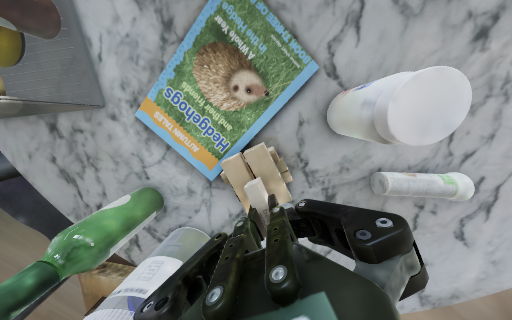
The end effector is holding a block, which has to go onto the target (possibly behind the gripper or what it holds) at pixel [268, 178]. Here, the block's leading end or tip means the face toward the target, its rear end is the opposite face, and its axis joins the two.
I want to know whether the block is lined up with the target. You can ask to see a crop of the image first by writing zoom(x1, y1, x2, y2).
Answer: zoom(210, 100, 380, 270)
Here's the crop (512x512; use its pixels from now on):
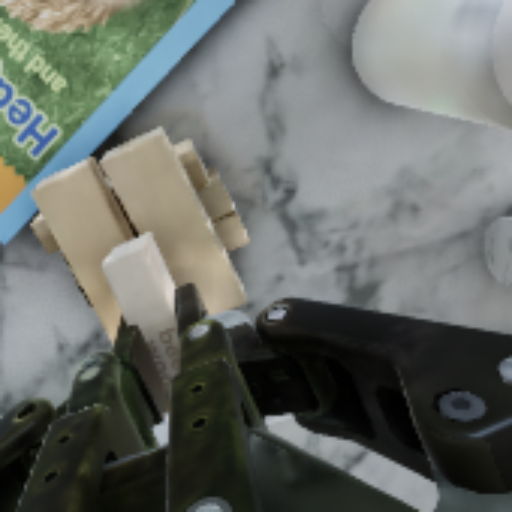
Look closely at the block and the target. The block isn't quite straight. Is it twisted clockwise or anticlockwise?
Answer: clockwise
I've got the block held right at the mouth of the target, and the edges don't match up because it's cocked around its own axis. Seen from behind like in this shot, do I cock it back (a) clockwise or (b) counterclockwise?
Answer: b
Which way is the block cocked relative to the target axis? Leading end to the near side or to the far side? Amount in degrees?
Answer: far side, 13°
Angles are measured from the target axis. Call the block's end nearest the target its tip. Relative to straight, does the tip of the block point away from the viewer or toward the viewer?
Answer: away
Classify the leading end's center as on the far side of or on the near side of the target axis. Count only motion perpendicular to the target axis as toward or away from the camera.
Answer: far side
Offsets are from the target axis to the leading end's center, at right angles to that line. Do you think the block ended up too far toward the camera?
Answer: No
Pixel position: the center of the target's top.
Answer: (175, 235)
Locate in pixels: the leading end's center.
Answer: (173, 333)
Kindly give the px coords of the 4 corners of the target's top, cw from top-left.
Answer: (97, 162), (160, 130), (249, 303), (189, 327)
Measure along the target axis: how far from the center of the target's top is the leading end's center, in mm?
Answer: Unclear from this far: roughly 10 to 29 mm. A closer look would help.
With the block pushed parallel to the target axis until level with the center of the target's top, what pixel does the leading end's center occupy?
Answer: (173, 308)
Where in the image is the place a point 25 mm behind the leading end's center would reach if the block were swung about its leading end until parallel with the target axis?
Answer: (174, 382)
